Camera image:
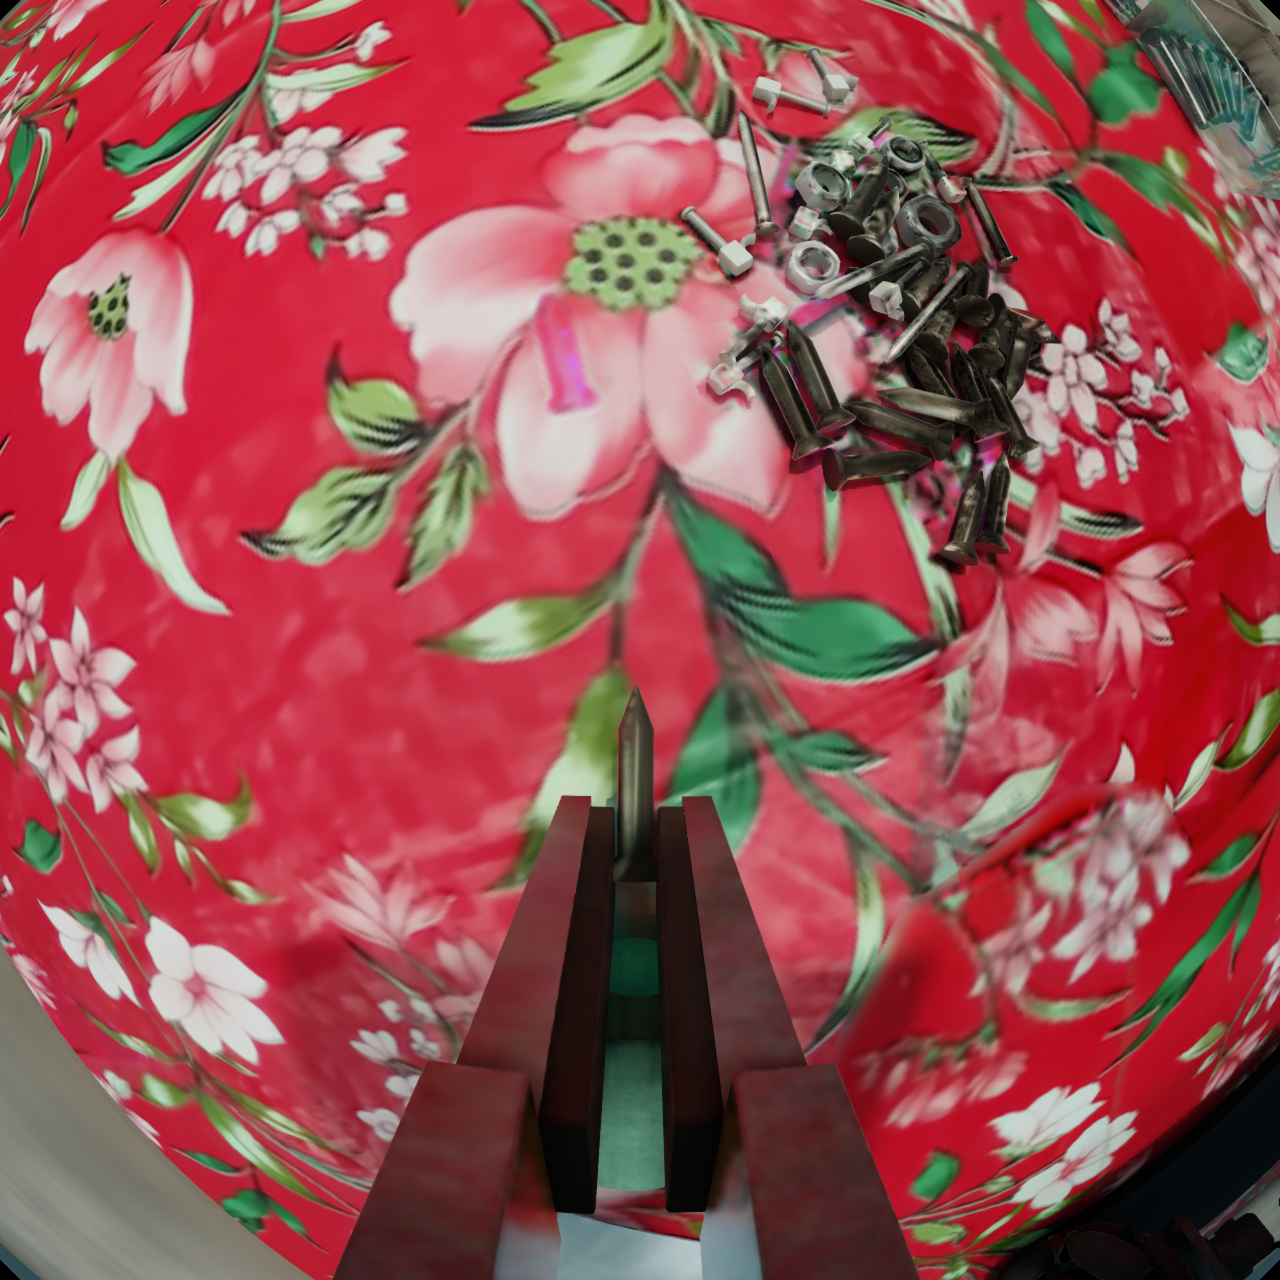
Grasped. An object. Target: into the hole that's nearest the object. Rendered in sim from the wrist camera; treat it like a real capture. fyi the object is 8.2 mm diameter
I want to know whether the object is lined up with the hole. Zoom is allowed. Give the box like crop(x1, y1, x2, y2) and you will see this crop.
crop(370, 580, 910, 1120)
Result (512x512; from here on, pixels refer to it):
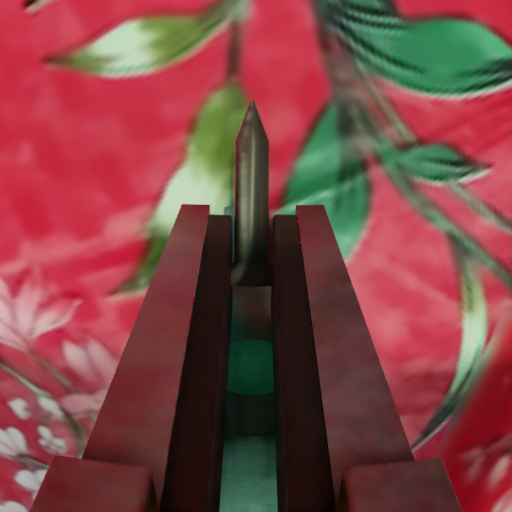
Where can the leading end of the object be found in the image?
(251, 281)
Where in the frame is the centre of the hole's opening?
(252, 365)
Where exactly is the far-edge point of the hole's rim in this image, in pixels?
(252, 339)
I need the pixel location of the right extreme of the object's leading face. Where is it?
(283, 281)
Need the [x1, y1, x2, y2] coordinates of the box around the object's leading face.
[220, 277, 282, 286]
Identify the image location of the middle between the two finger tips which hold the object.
(252, 260)
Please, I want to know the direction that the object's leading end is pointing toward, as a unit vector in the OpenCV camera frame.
[0.00, 0.97, -0.22]
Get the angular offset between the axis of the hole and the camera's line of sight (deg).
51.9°
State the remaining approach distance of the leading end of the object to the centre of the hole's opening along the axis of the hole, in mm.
6.9 mm
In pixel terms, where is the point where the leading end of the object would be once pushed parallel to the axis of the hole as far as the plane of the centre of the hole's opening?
(251, 324)
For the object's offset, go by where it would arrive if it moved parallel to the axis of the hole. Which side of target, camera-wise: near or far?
Far.
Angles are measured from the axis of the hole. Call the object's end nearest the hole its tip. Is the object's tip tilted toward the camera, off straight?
Yes.
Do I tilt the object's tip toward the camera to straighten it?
No.
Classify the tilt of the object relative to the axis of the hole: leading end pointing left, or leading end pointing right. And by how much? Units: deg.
Right, 0.9°
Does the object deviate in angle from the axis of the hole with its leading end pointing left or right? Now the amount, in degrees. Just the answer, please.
Right, 0.9°
